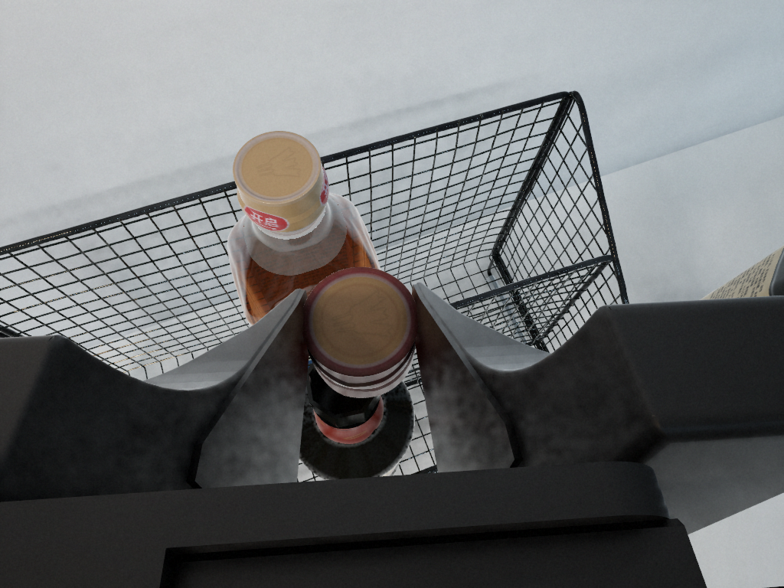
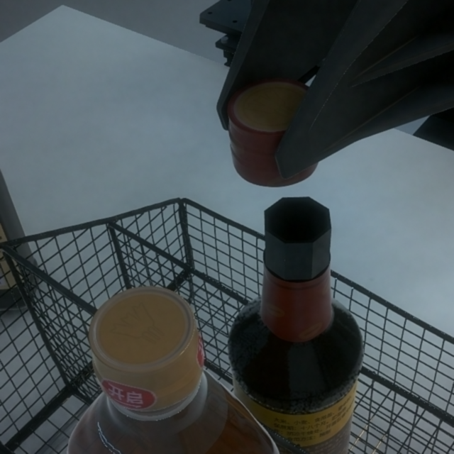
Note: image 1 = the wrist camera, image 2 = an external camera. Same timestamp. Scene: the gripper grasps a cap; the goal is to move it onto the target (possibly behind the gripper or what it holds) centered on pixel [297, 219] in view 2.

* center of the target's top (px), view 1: (342,380)
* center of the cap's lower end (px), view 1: (363,348)
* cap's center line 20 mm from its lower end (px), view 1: (360,324)
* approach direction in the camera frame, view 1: [-0.03, 0.38, 0.92]
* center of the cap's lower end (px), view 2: (276,159)
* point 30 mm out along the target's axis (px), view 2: (298,158)
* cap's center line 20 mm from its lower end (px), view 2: (274,116)
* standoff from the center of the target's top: 26.0 mm
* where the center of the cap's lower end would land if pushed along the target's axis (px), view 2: (276,211)
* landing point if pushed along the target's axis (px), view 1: (364,369)
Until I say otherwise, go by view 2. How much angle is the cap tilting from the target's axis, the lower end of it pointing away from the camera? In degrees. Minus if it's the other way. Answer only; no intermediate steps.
2
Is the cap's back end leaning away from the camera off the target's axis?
no
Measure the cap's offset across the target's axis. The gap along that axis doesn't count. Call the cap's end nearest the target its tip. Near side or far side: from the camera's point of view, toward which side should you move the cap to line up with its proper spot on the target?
Near side
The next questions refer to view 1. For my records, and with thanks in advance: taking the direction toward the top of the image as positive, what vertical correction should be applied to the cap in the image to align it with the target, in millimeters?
-4.0 mm
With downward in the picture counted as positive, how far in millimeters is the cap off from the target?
-4.0 mm
